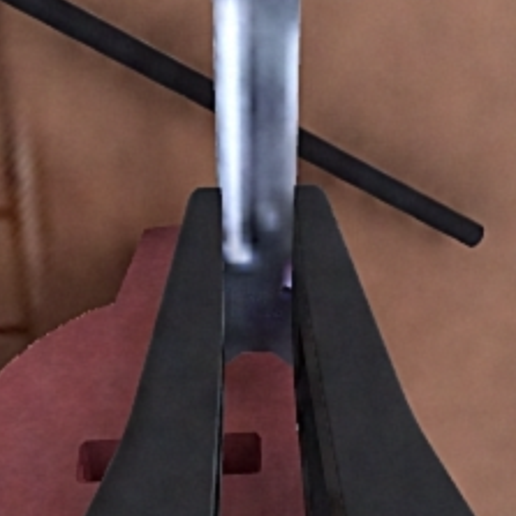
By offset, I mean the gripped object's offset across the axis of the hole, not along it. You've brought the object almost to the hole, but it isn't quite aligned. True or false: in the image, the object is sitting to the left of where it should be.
False
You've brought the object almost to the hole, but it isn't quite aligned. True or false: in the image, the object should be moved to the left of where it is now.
True
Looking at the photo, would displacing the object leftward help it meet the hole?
Yes
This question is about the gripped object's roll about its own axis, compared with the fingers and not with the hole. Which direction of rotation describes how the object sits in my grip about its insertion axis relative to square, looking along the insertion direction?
Clockwise
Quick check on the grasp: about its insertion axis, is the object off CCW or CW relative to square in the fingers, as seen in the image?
CW
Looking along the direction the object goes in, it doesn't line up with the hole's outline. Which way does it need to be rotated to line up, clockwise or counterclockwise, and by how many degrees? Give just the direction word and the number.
counterclockwise 2
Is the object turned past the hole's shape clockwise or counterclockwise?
clockwise
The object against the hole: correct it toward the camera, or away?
toward the camera
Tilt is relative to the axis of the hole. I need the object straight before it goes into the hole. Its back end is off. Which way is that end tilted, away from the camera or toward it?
Away from the camera.
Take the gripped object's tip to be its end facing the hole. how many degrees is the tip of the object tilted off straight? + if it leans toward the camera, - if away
+3°
